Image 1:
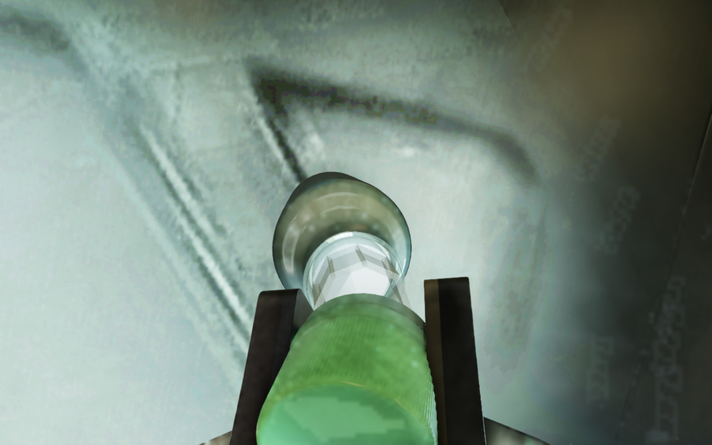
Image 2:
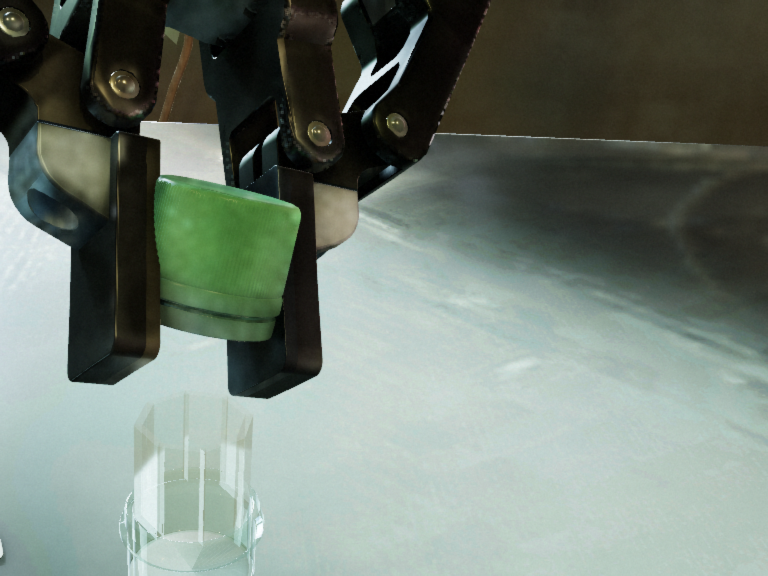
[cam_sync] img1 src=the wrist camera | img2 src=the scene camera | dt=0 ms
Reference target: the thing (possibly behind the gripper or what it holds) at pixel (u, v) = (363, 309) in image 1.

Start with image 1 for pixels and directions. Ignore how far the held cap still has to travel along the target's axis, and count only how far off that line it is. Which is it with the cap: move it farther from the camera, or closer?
Move it closer to the camera, 2.4 mm.

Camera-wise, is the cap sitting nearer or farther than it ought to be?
farther

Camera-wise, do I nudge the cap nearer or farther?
nearer

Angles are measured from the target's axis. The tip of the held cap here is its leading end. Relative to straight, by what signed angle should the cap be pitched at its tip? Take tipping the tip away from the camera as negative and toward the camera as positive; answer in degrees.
-8°

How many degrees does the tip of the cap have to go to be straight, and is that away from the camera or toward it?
8°, away from the camera

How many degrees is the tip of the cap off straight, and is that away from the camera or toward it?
8°, toward the camera

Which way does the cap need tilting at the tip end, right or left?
Left

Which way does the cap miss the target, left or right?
left

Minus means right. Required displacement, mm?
-2.0 mm

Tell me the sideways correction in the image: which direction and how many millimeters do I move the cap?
Right, 2.0 mm
